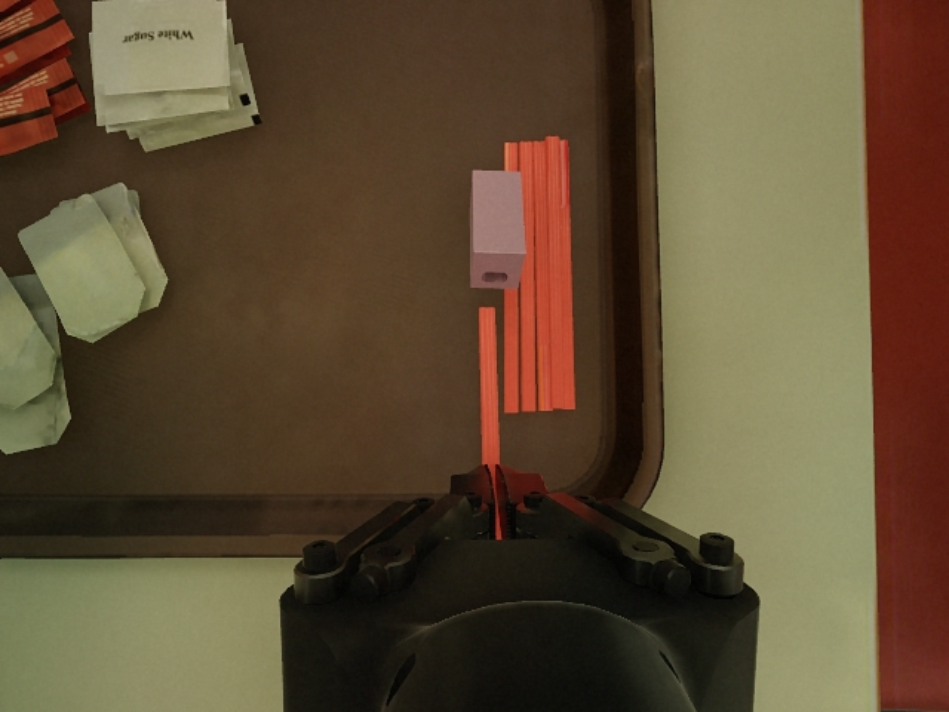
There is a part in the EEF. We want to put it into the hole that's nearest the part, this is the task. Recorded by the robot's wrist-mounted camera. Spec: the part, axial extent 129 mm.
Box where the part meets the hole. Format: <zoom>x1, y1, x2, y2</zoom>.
<zoom>390, 230, 540, 380</zoom>
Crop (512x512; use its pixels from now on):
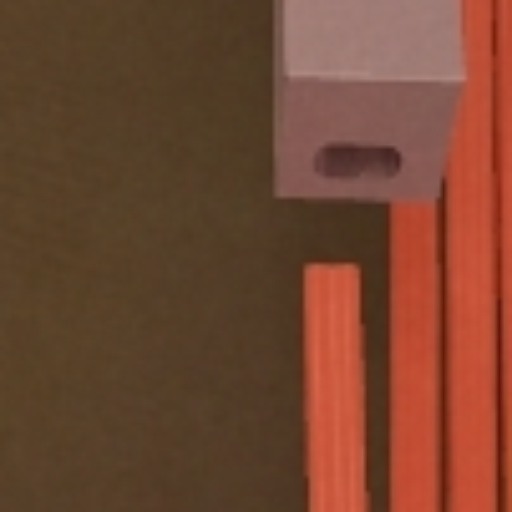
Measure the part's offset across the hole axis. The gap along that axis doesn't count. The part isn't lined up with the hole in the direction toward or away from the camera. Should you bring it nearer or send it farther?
Nearer
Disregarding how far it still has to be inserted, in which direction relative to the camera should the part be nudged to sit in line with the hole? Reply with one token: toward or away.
toward
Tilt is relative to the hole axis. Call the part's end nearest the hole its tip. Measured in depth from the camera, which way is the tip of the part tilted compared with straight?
Toward the camera
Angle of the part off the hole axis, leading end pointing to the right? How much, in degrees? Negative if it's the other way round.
0
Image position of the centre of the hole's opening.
[357, 162]
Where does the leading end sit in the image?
[331, 268]
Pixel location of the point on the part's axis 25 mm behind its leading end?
[336, 471]
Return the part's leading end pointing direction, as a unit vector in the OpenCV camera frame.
[-0.02, -0.96, 0.26]
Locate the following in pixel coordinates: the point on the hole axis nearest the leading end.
[359, 230]
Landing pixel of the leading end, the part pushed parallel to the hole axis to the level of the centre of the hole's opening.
[329, 201]
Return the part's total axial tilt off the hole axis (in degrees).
14°
